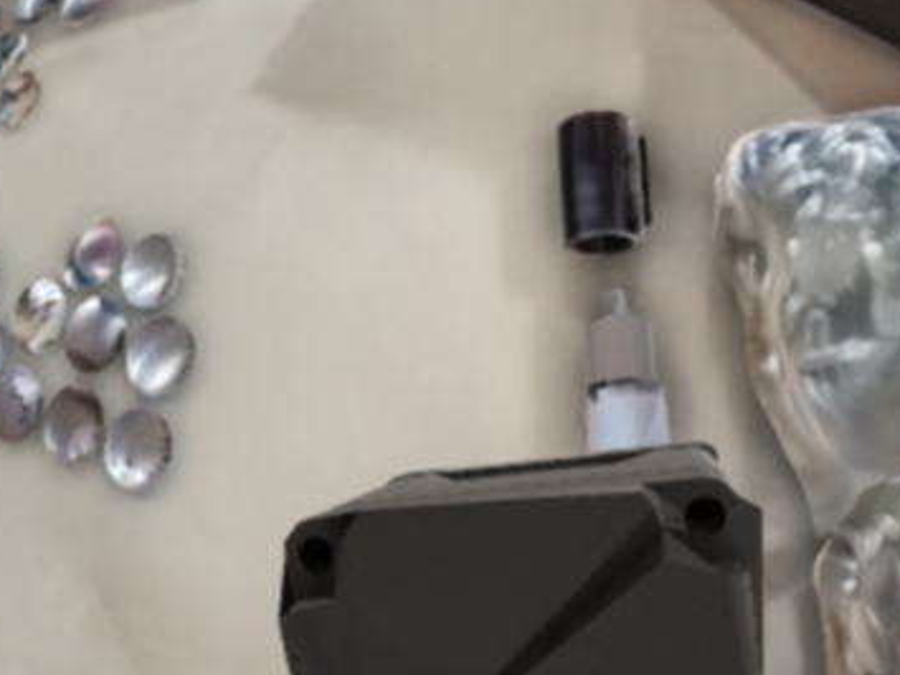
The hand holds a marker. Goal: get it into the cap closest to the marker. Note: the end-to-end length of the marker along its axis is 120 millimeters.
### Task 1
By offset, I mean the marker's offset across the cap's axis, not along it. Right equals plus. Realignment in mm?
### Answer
-1.7 mm

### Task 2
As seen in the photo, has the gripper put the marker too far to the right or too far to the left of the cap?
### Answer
It has put it too far to the right.
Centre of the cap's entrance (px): x=603, y=244
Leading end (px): x=613, y=288
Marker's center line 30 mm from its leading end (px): x=624, y=412
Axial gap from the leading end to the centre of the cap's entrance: 10.6 mm
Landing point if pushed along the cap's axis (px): x=611, y=246
